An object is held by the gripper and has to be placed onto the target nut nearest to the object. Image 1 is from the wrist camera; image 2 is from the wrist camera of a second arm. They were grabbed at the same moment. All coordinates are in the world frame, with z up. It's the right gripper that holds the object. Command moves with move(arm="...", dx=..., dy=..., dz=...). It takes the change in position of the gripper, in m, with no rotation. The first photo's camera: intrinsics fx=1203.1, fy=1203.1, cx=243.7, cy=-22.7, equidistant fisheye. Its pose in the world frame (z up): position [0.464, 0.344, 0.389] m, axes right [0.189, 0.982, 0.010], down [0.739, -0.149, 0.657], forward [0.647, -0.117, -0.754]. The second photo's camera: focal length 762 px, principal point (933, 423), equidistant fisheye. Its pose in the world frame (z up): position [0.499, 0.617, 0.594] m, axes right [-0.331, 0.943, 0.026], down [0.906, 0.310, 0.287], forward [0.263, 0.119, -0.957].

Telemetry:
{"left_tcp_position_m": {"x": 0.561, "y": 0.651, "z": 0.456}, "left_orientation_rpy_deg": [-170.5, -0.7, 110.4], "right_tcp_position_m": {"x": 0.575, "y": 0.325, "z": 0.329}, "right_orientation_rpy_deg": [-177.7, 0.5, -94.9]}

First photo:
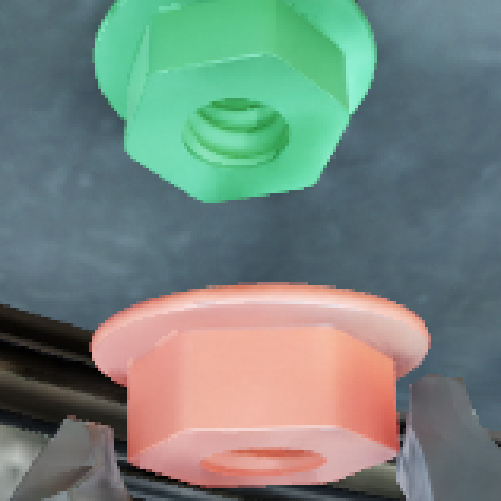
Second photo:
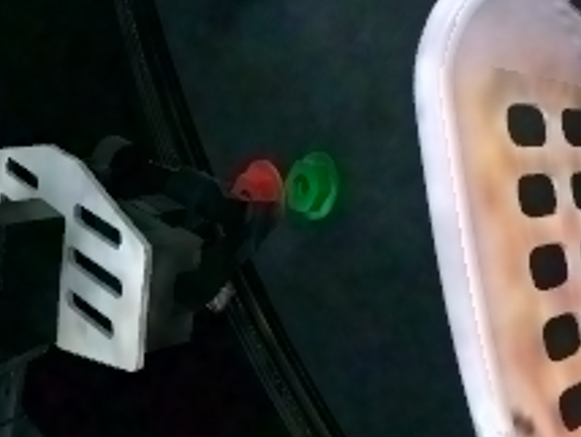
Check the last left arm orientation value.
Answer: [-170.5, -0.7, 110.4]
